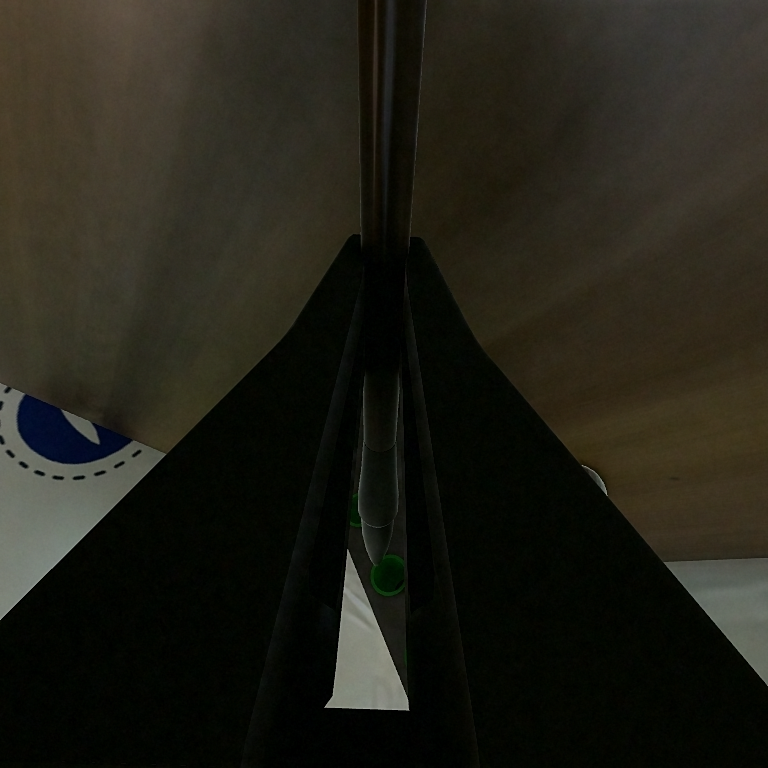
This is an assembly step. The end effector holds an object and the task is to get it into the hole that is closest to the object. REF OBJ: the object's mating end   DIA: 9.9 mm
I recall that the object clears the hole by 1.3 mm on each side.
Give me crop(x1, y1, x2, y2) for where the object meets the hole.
crop(320, 510, 450, 640)
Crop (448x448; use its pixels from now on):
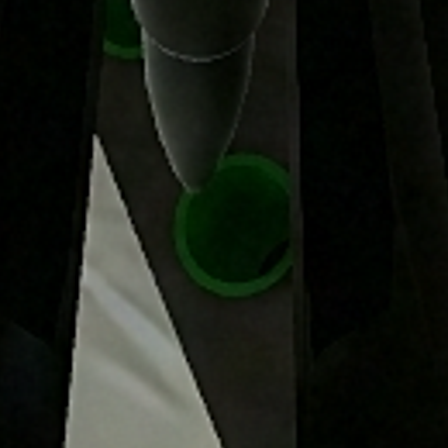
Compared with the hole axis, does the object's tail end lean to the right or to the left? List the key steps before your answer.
Leading end at [194, 187]
30 mm back along its center line: [198, 48]
If it were straight, that would be at [99, 93]
The difference has a component of 93.1 px to the right
At about 10.69 px/mm, that's 93.1 / 10.69 = 8.7 mm
Its tail end leans asin(8.7 / 30) = 17° that way, so its leading end points to the left
Answer: right
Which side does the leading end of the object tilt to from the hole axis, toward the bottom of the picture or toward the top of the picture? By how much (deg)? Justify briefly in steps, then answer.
Leading end at [194, 187]
30 mm back along its center line: [198, 48]
If it were straight, that would be at [99, 93]
The difference has a component of 42.1 px toward the top of the picture
At about 11.07 px/mm, that's 42.1 / 11.07 = 3.8 mm
Its tail end leans asin(3.8 / 30) = 7° that way, so its leading end points toward the bottom of the picture
Answer: down, 7°
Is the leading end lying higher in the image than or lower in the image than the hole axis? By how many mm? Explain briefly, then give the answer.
Leading end at [194, 187], hole at [238, 223]
Gap along the axis ≈ 16.0 mm
Pushed straight in, it lands at [235, 227]
Its miss has a component of 3.8 px toward the bottom of the picture
Scale that way ≈ 9.41 px/mm
Offset = 3.8 / 9.41 = 0.4 mm
Answer: lower, 0.4 mm
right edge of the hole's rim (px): [293, 218]
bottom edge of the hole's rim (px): [239, 283]
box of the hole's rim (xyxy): [184, 165, 293, 283]
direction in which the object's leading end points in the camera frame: [-0.02, 0.70, 0.71]
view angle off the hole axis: 21°
